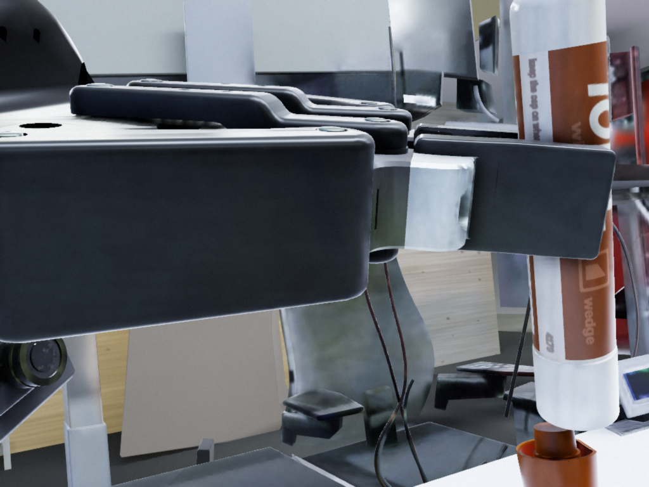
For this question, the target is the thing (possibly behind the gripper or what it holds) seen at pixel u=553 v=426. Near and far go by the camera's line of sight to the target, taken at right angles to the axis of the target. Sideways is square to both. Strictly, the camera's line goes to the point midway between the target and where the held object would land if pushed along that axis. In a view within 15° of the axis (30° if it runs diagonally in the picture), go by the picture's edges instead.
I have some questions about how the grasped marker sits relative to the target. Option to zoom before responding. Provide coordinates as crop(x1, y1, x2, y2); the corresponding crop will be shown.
crop(419, 257, 649, 487)
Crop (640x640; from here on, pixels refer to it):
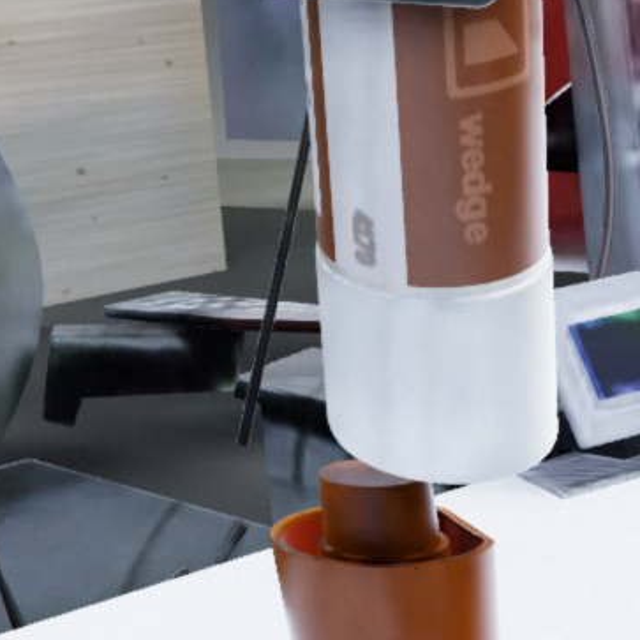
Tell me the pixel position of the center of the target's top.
[373, 472]
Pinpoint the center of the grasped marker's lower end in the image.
[439, 423]
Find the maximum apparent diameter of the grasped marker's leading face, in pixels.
230 px
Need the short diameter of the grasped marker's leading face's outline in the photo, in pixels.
117 px
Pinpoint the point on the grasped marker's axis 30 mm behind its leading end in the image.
[422, 93]
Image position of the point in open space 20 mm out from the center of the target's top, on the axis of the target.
[345, 242]
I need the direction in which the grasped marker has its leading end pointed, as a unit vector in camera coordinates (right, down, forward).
[0.16, 0.95, 0.27]
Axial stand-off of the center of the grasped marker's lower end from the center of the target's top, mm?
5.1 mm
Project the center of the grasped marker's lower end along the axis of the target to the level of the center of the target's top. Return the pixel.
[447, 484]
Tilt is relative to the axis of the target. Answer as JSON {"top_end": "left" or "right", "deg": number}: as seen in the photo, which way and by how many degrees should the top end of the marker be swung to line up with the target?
{"top_end": "left", "deg": 3}
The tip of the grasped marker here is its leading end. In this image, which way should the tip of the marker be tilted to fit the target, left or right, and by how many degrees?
Right, 3 degrees
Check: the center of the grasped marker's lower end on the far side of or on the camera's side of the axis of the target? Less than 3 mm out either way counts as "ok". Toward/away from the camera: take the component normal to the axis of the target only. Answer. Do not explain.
Camera's side
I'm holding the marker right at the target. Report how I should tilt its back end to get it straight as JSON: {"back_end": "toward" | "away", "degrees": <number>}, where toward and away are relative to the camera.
{"back_end": "away", "degrees": 19}
